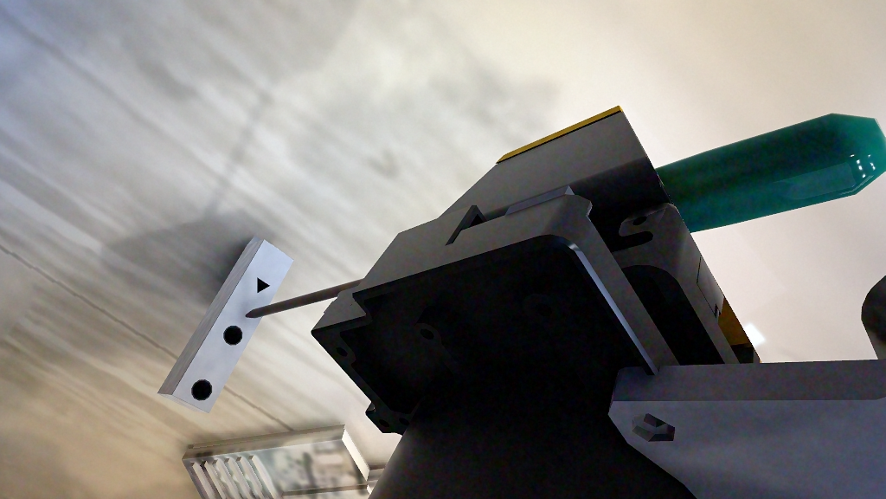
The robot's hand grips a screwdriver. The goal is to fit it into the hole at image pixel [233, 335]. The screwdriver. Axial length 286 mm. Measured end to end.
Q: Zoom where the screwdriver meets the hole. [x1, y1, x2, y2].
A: [220, 280, 320, 380]
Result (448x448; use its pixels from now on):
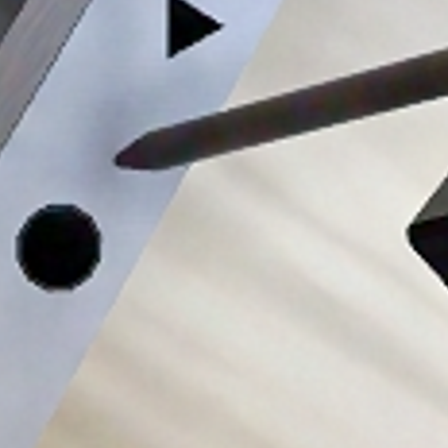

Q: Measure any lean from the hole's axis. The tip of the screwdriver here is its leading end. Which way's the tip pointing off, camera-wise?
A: Toward the camera.

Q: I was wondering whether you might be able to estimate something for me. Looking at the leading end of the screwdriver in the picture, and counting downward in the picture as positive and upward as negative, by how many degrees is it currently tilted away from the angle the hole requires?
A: +3.4°

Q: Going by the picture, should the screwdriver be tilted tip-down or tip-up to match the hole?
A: tip-up

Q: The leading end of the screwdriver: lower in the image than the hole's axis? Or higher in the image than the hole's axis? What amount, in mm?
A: 9 mm higher

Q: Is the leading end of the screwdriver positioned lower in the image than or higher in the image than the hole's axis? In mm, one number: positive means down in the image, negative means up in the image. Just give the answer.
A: -9

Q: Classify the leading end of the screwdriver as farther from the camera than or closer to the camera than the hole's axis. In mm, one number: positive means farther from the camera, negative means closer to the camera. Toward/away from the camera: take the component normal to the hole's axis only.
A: 8

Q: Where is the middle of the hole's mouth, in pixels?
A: [59, 247]

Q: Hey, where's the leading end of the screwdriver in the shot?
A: [117, 161]

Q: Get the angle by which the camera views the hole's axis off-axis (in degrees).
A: 22.0

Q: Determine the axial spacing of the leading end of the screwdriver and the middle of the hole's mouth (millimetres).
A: 1

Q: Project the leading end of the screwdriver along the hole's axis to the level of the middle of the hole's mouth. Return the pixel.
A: [113, 162]

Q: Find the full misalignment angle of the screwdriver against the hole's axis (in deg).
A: 6.6
